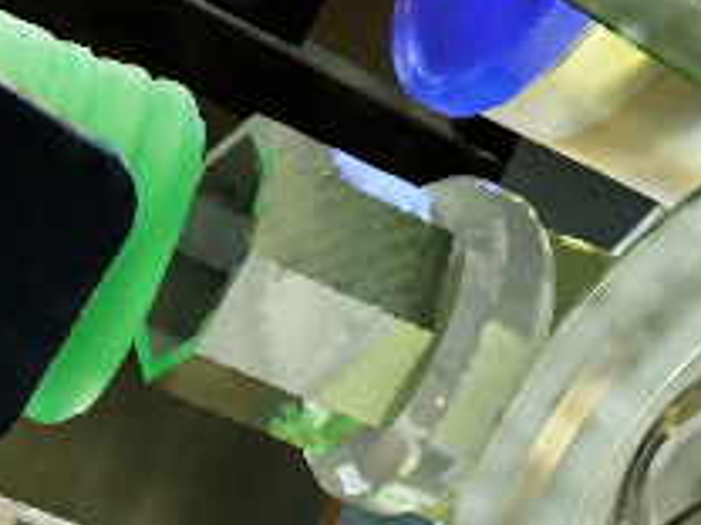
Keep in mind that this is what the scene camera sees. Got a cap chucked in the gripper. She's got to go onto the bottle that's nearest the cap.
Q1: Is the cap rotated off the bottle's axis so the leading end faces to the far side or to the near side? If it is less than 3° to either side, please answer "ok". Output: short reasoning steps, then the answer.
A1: Leading end at (136, 265)
10 mm back along its center line: (7, 211)
If it were straight, that would be at (11, 210)
The difference has a component of 3.3 px to the far side
At about 2.99 px/mm, that's 3.3 / 2.99 = 1.1 mm
Its tail end leans asin(1.1 / 10) = 6° that way, so its leading end points to the near side
Final answer: Near side
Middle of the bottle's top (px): (201, 247)
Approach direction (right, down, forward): [0.88, 0.36, 0.30]
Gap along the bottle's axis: 3.2 mm
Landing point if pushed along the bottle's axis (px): (175, 282)
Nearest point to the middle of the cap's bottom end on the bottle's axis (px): (161, 230)
